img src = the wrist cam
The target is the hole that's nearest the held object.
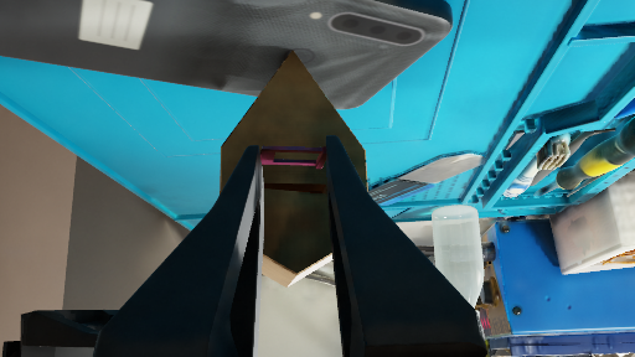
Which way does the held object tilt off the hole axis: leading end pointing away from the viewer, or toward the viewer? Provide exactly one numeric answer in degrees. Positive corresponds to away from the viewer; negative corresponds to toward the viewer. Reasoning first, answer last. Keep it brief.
If it were straight, the held object would be seen about 20° from end-on
It's seen about 21° from end-on
Its back end leans 21 - 20 = 1° away from the viewer, so its leading end points toward the viewer
Answer: -1

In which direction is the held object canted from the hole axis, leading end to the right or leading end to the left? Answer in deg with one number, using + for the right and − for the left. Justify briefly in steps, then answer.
Leading end at (290, 165)
10 mm back along its center line: (294, 153)
If it were straight, that would be at (294, 153)
The difference has a component of 0.2 px to the right
At about 3.6 px/mm, that's 0.2 / 3.6 = 0.1 mm
Its back end leans asin(0.1 / 10) = 1° that way, so its leading end points to the left
Answer: -1

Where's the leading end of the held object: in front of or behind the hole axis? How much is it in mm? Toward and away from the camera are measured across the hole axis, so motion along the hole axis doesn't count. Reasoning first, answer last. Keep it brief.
Leading end at (290, 165), hole at (295, 188)
Gap along the axis ≈ 11.1 mm
Pushed straight in, it lands at (286, 176)
Its miss has a component of 7.8 px away from the viewer
Scale that way ≈ 3.03 px/mm
Offset = 7.8 / 3.03 = 2.6 mm
Answer: behind, 2.6 mm

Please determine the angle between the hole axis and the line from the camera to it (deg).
18°

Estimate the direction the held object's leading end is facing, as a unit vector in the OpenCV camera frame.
[-0.17, 0.31, 0.94]
